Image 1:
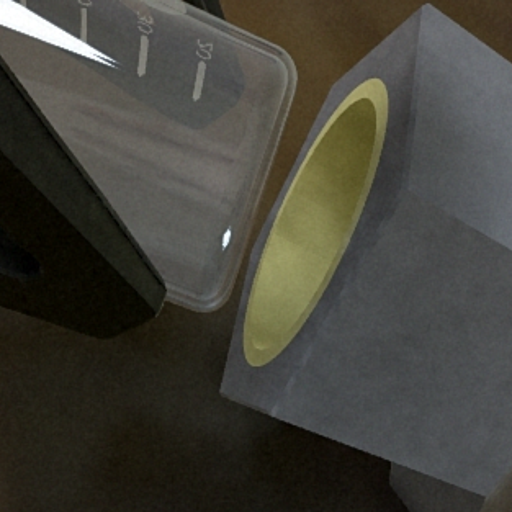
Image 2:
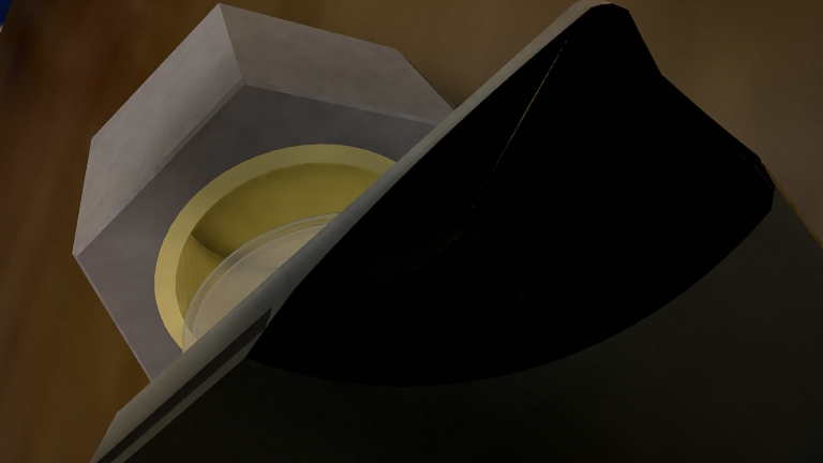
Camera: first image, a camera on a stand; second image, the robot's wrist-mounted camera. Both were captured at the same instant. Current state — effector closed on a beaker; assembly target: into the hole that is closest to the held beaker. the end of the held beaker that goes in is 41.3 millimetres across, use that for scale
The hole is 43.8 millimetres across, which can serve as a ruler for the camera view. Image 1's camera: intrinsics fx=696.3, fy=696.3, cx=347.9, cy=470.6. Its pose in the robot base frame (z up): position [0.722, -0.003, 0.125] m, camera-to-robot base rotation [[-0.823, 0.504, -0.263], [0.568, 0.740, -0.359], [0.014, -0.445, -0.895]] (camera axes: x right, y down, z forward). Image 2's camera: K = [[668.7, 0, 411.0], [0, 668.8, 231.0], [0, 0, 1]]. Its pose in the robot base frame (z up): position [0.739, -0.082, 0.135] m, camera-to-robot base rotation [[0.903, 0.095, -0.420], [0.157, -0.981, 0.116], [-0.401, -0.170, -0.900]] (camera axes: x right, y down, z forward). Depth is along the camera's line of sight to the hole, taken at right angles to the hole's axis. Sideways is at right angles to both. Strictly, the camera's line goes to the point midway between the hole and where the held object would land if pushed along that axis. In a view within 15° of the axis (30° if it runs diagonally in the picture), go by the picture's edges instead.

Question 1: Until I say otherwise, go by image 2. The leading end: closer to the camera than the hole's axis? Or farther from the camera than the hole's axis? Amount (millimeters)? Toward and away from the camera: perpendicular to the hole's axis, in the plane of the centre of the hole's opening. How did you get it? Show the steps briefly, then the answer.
Image 2: leading end at [315, 299], hole at [311, 278]
Image 1: leading end at [262, 197], hole at [305, 227]
Let g be the gap along the axis, d the offset away from image 2's camera, and s the offset to the right in image 2
s ≈ -0.5 mm
In image 2 it looks 3.4 mm out along the axis: 0.61 g + 0.79 d = 3.4
In image 1 it looks 8.2 mm out along the axis: 0.97 g + 0.24 d - 0.06 s = 8.2
Solving: g = 9.1 mm, d = -2.7 mm
So: Closer, 2.7 mm
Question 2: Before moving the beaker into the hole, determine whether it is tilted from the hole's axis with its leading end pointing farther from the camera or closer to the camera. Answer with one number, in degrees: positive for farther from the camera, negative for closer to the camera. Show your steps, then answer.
If it were straight, the beaker would be seen about 40° from end-on
It's seen about 51° from end-on
Its rear end leans 51 - 40 = 11° farther from the camera, so its leading end points closer to the camera
So: -11
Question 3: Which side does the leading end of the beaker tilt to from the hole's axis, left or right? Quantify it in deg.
Left, 2°
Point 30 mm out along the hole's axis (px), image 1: [130, 137]
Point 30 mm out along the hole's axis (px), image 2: [353, 408]
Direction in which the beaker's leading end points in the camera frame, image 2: [-0.37, -0.67, 0.65]
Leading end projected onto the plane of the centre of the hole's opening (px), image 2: [304, 267]
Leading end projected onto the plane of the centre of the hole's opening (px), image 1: [311, 223]
